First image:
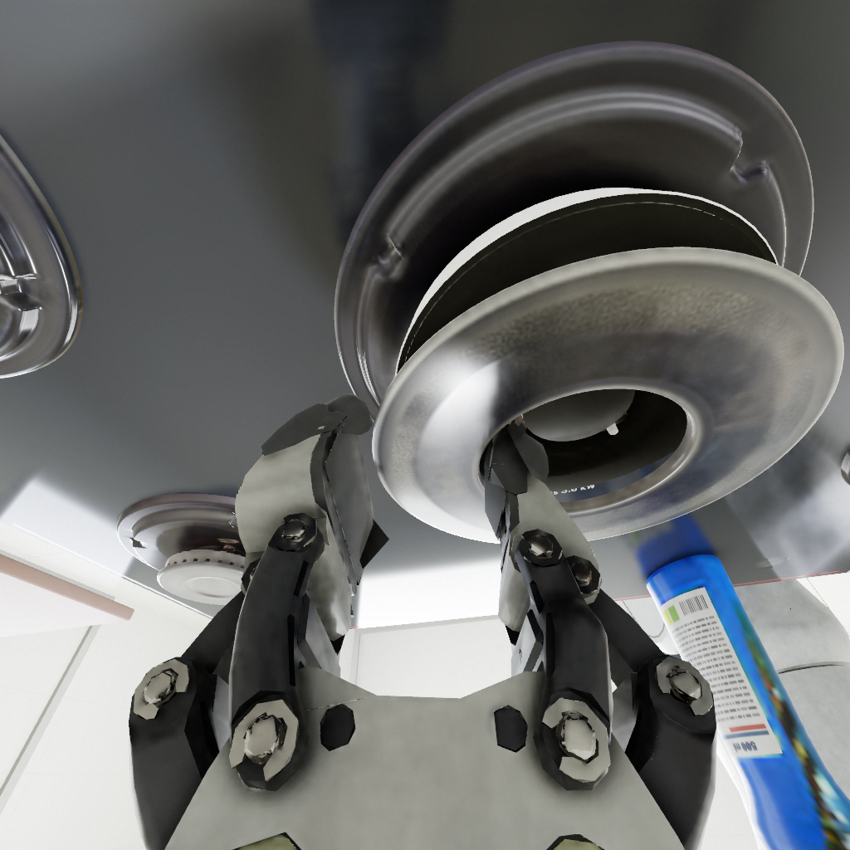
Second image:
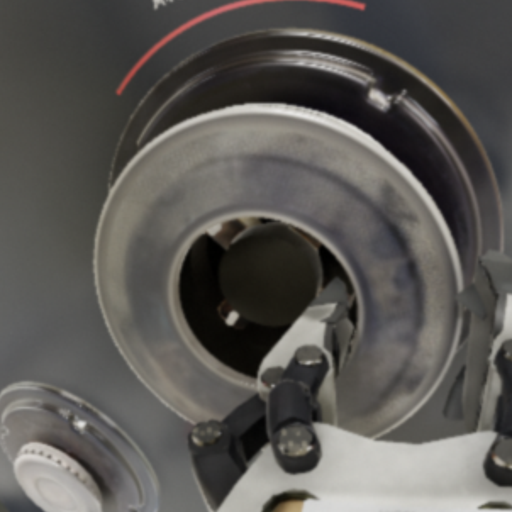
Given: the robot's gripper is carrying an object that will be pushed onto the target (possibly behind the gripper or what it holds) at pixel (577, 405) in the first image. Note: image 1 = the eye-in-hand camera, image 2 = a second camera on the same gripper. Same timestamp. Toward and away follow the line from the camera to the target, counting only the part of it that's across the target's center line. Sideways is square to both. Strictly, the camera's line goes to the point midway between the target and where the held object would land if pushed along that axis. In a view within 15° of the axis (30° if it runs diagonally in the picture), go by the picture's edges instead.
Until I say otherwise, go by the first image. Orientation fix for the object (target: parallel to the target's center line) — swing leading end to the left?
Yes
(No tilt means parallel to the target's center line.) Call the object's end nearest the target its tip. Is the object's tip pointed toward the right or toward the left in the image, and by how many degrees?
Toward the right, 2°
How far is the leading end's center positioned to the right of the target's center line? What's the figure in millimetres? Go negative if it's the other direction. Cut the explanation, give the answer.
-6.4
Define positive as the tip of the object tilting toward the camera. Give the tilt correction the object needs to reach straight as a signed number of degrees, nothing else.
-2
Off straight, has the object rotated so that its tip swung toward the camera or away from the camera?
Toward the camera
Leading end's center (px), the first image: [576, 452]
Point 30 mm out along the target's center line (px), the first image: [606, 470]
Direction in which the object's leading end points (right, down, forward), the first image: [-0.01, -0.75, 0.66]
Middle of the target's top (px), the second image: [266, 282]
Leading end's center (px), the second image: [265, 303]
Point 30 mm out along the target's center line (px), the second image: [241, 322]
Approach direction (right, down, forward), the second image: [0.18, -0.51, 0.84]
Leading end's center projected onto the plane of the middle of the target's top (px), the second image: [280, 277]
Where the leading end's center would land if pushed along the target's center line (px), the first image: [559, 410]
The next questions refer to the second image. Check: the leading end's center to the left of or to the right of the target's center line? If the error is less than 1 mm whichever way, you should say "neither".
Right
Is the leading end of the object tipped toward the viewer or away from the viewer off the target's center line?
Away
